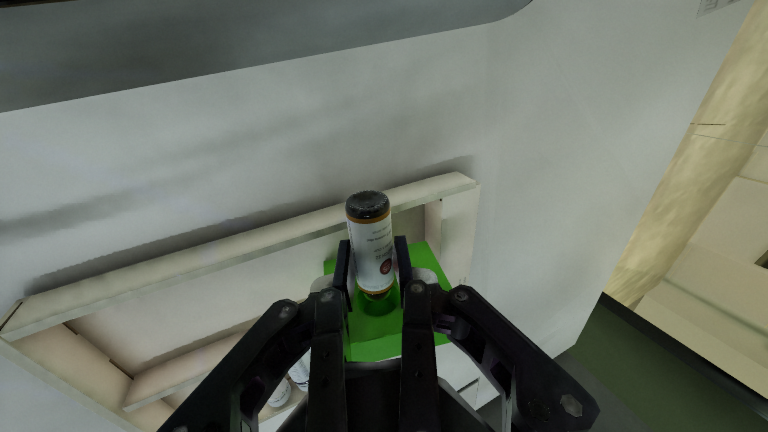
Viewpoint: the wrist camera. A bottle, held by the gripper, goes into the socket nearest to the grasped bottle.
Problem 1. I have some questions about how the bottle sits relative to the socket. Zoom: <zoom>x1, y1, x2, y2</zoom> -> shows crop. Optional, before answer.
<zoom>300, 170, 480, 350</zoom>
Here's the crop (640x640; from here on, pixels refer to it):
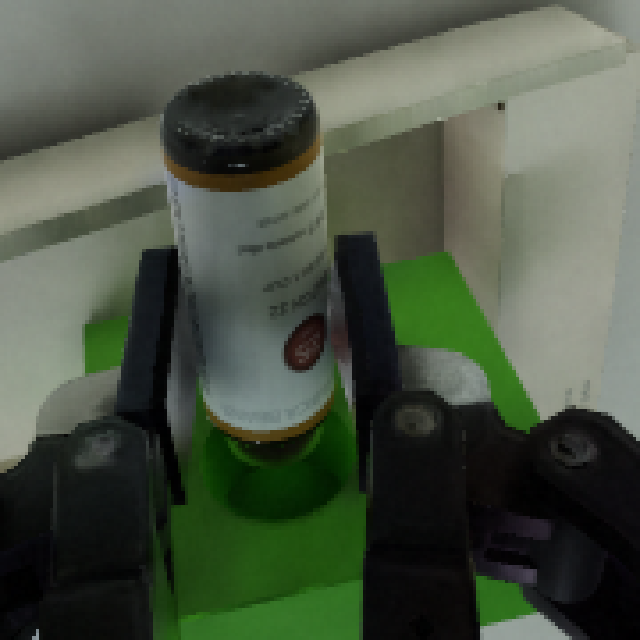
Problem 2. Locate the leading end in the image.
(273, 428)
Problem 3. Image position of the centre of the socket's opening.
(277, 454)
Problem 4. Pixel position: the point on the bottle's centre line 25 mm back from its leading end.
(262, 330)
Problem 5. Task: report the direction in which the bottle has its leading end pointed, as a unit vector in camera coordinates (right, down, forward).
[0.06, 0.83, 0.55]
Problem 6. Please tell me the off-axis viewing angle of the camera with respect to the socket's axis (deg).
39°
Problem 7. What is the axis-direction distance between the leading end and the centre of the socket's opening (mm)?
4.3 mm
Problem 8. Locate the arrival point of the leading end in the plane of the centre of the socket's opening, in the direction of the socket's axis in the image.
(276, 443)
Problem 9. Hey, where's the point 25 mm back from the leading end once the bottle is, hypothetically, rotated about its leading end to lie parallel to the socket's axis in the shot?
(260, 331)
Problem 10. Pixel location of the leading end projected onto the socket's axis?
(275, 438)
